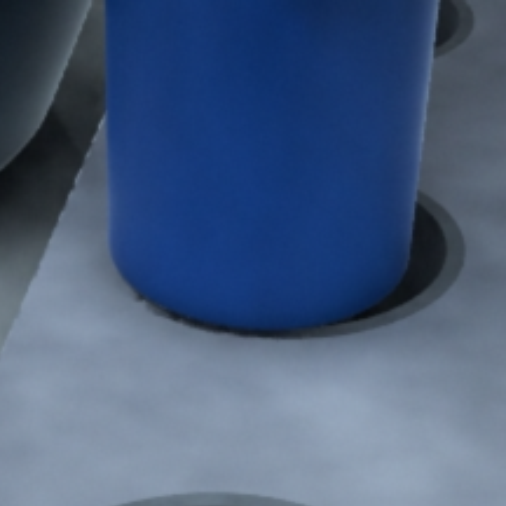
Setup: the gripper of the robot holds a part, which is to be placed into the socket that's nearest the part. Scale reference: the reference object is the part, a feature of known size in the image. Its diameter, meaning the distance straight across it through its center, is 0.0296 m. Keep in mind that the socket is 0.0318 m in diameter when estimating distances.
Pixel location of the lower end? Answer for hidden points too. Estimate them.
(259, 246)
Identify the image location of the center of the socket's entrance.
(289, 241)
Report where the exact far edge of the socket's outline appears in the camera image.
(288, 167)
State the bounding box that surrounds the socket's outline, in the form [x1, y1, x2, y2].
[130, 168, 446, 327]
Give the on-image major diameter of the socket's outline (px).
316 px
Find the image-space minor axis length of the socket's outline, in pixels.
159 px
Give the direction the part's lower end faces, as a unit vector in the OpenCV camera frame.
[-0.08, 0.79, 0.61]
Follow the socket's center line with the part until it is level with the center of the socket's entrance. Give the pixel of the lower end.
(259, 257)
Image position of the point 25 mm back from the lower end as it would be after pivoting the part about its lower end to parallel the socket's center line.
(258, 5)
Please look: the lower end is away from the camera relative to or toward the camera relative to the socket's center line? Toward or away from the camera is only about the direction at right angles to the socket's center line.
toward
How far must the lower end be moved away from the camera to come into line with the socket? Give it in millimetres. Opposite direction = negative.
3.2
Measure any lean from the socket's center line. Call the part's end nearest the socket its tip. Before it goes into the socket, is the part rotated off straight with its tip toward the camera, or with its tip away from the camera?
It's rotated with its tip away from the camera.
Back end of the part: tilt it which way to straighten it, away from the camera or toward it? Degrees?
Away from the camera, 2°
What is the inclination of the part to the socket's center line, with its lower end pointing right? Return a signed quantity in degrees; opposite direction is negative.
-3
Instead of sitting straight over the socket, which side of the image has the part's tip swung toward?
Left
